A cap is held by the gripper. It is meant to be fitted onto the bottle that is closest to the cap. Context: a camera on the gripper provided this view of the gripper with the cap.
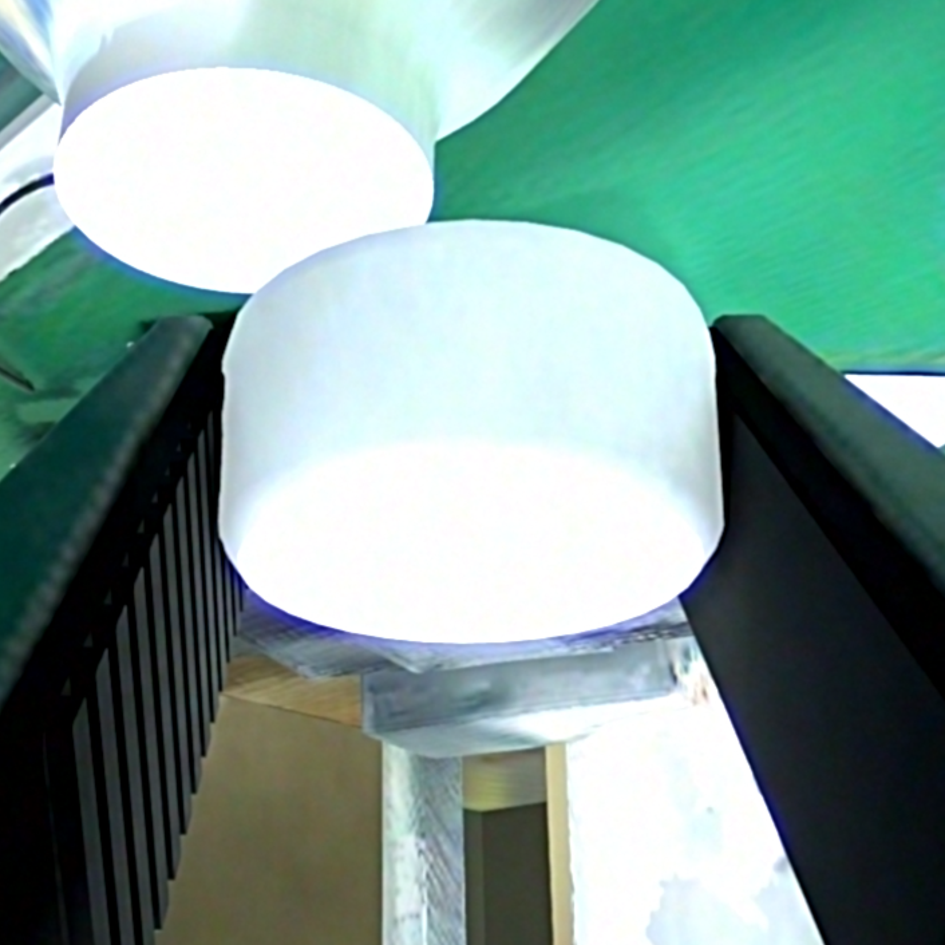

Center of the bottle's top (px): [245, 194]
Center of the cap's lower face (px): [464, 359]
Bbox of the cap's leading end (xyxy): [225, 217, 707, 461]
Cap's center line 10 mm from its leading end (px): [466, 480]
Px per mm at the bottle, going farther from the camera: 7.4
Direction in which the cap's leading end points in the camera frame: [0.02, -0.92, 0.40]
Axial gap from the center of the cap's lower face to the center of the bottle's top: 15 mm
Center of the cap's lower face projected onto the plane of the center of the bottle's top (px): [460, 187]
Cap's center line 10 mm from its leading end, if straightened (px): [467, 481]
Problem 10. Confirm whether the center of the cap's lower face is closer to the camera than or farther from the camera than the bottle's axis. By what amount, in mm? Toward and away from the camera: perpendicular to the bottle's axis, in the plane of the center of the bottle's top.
1 mm closer
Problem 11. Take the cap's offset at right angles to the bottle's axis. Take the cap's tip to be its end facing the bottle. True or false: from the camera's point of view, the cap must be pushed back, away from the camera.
True
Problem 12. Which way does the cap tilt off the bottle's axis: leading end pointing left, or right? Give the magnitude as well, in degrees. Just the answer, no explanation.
1° right
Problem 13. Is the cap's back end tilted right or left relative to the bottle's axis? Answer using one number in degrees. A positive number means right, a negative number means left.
-1
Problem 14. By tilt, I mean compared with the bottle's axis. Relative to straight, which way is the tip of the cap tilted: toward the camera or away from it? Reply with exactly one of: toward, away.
away
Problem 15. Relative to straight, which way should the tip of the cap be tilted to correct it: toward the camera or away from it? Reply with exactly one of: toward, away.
toward
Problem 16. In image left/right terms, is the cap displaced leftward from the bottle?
No
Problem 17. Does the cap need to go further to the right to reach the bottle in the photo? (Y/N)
N
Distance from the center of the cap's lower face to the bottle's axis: 17 mm
